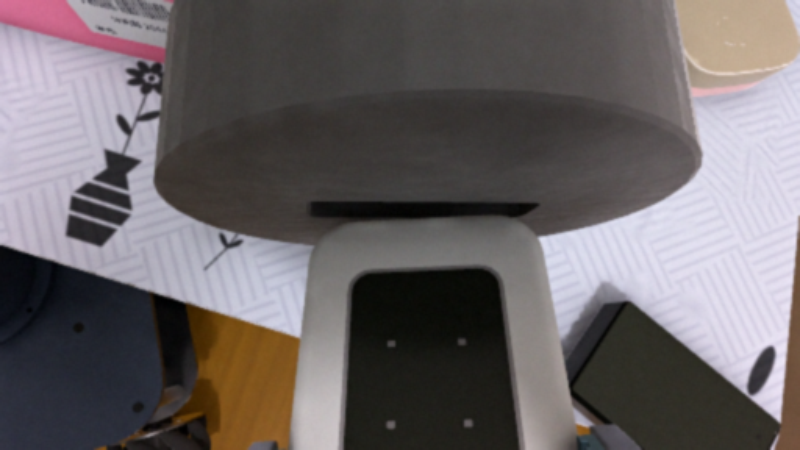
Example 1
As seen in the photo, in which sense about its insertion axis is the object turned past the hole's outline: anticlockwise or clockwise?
anticlockwise
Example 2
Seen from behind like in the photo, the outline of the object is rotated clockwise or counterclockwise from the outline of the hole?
counterclockwise
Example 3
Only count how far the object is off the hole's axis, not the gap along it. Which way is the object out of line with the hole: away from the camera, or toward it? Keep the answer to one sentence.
It is out of line away from the camera.
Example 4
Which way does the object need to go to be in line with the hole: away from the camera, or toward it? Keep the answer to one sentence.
It needs to go toward the camera.
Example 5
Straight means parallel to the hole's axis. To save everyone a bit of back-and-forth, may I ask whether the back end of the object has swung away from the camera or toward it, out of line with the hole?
Toward
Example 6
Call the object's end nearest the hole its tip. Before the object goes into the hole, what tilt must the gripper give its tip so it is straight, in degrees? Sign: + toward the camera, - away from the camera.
+19°
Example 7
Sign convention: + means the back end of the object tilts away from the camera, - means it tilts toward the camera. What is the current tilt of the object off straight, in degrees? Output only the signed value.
-19
